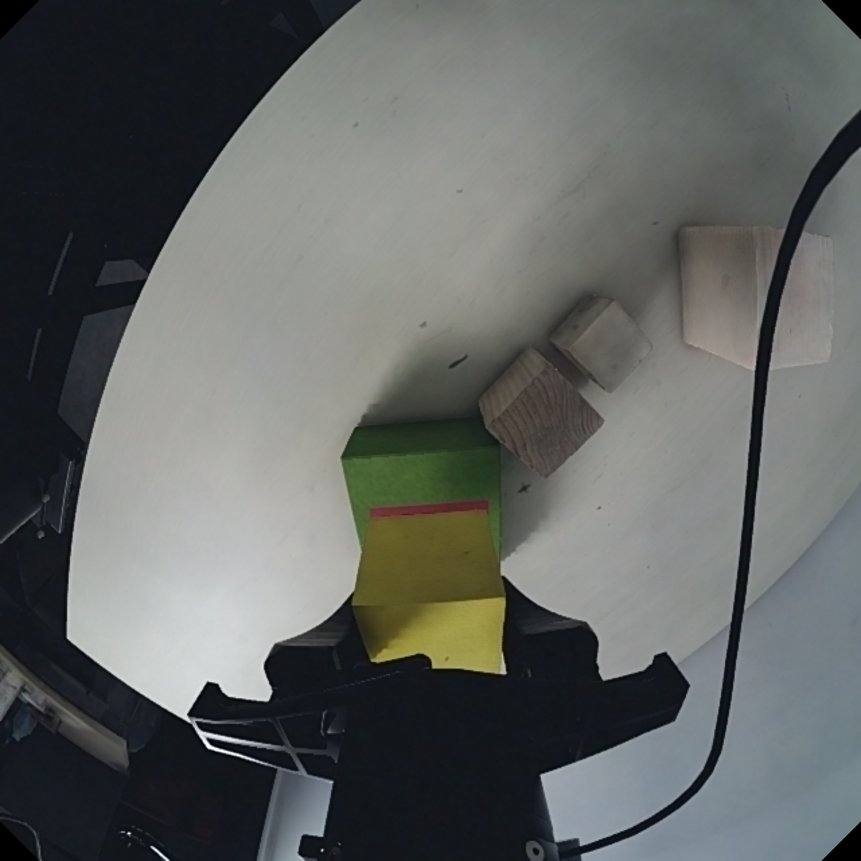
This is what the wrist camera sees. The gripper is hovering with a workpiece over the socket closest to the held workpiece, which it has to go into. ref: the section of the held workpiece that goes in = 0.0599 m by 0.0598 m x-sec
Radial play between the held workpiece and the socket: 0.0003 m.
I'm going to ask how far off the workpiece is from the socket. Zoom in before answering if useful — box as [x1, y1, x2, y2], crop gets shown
[260, 280, 640, 660]
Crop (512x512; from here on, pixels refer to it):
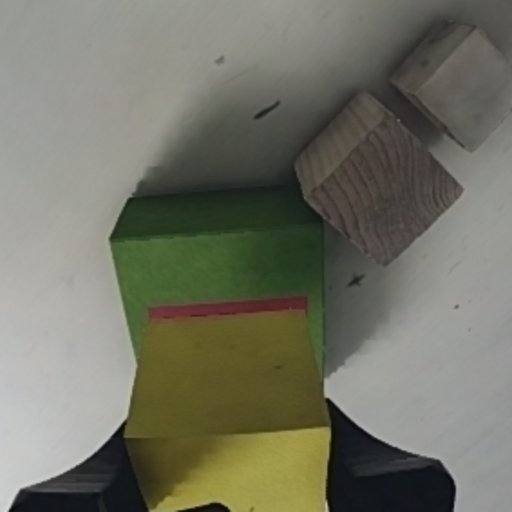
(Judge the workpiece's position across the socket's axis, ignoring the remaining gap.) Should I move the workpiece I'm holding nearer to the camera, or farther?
I should move it farther.
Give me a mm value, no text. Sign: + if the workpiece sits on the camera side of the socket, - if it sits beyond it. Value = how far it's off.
24.5
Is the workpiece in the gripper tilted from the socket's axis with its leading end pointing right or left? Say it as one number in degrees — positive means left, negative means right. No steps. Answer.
+1.3
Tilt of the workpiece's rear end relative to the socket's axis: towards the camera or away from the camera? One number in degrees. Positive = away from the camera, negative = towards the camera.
+0.2
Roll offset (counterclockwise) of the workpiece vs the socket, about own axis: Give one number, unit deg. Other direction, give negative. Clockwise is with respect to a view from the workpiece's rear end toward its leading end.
-1.0
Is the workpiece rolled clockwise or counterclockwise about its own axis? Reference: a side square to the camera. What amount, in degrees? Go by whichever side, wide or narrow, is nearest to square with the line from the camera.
counterclockwise, 3.1°
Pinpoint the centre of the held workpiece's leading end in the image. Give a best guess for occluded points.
(230, 374)
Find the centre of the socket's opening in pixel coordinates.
(233, 364)
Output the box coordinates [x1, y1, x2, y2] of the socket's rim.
[161, 307, 297, 411]
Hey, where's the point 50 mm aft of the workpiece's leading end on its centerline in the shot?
(233, 470)
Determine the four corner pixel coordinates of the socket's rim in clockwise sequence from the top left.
(161, 317), (294, 307), (297, 404), (180, 411)
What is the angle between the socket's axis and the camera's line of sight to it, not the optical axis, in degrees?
39.9°
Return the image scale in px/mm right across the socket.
2.1
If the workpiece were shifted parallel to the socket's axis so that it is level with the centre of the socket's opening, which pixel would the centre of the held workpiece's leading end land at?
(230, 323)
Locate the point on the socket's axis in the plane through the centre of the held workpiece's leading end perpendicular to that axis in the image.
(233, 416)
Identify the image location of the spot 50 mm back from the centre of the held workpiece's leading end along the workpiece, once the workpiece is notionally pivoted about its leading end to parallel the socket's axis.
(229, 470)
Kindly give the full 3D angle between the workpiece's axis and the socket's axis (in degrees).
1.4°
